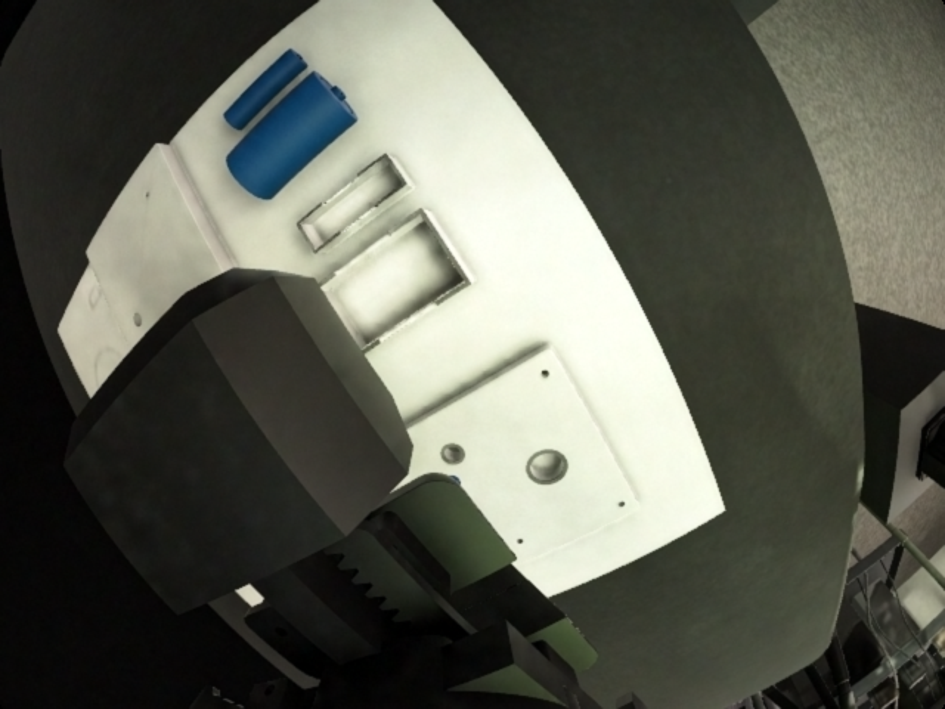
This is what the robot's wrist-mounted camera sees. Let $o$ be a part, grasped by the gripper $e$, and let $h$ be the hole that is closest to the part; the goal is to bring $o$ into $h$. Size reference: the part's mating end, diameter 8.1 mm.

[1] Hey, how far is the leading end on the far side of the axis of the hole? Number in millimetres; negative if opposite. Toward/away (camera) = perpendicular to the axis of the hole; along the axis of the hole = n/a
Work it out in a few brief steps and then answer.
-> Leading end at (451, 482), hole at (452, 454)
Gap along the axis ≈ 30.2 mm
Pushed straight in, it lands at (459, 449)
Its miss has a component of 6.0 px towards the camera
Scale that way ≈ 1.67 px/mm
Offset = 6.0 / 1.67 = 3.6 mm
So: -3.6

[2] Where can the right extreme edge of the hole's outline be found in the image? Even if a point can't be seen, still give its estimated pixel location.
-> (461, 456)

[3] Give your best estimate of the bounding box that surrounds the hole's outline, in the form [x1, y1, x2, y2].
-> [444, 446, 461, 461]

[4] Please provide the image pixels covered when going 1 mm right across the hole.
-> 2.0

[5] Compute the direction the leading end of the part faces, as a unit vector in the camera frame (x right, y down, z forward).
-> [0.11, -0.27, 0.96]

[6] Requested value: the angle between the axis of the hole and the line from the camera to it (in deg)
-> 31

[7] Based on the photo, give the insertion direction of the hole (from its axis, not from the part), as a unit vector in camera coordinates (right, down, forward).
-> [0.08, -0.28, 0.96]

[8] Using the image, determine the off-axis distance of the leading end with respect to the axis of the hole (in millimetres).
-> 4.4
